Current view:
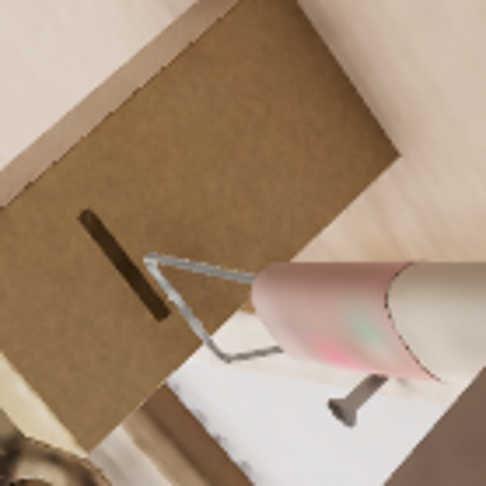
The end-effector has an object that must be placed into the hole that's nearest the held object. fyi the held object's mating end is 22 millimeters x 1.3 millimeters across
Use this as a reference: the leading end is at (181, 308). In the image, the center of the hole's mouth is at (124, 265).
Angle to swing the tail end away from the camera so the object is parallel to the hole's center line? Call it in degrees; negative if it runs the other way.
-1
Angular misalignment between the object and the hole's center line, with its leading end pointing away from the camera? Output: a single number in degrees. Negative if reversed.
-1
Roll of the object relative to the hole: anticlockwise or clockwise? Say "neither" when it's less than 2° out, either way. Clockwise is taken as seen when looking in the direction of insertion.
neither
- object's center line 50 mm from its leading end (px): (353, 318)
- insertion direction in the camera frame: [-0.40, -0.07, 0.91]
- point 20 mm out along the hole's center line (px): (172, 266)
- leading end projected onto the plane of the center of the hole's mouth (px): (127, 304)
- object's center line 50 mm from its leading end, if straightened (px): (350, 321)
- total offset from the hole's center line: 6.5 mm
